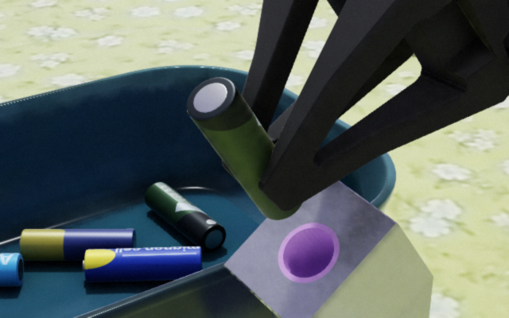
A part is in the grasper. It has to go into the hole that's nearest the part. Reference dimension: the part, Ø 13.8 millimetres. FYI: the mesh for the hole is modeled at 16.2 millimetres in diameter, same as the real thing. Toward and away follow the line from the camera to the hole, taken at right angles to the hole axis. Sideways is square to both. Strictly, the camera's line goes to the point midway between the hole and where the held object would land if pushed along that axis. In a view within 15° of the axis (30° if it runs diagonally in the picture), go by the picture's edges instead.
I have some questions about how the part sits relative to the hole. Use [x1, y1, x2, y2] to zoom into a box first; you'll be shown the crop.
[160, 58, 420, 318]
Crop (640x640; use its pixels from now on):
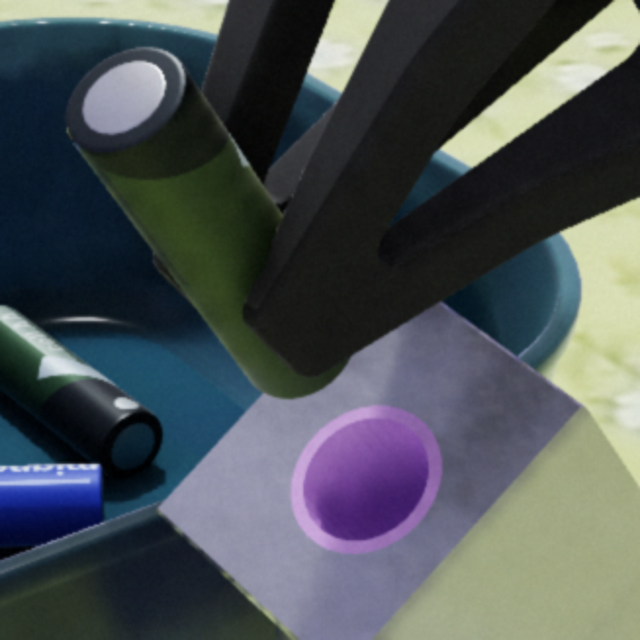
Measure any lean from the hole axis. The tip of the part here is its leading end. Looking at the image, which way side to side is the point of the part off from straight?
Left
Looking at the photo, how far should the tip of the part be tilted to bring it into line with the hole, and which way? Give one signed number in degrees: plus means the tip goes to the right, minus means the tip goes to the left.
3°
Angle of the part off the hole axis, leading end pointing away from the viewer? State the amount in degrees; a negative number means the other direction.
-3
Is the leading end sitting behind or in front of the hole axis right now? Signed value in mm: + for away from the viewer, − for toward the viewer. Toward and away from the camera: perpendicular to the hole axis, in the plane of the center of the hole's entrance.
8
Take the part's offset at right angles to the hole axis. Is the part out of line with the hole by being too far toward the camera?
No
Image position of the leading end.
(306, 357)
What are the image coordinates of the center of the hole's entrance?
(365, 478)
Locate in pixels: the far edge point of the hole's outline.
(329, 436)
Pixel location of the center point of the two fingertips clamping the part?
(228, 321)
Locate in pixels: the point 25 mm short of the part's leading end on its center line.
(222, 237)
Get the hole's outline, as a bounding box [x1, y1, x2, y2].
[303, 418, 428, 540]
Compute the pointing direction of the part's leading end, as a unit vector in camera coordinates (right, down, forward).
[0.39, 0.56, 0.73]
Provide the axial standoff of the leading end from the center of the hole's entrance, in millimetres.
16
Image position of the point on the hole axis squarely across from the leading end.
(313, 419)
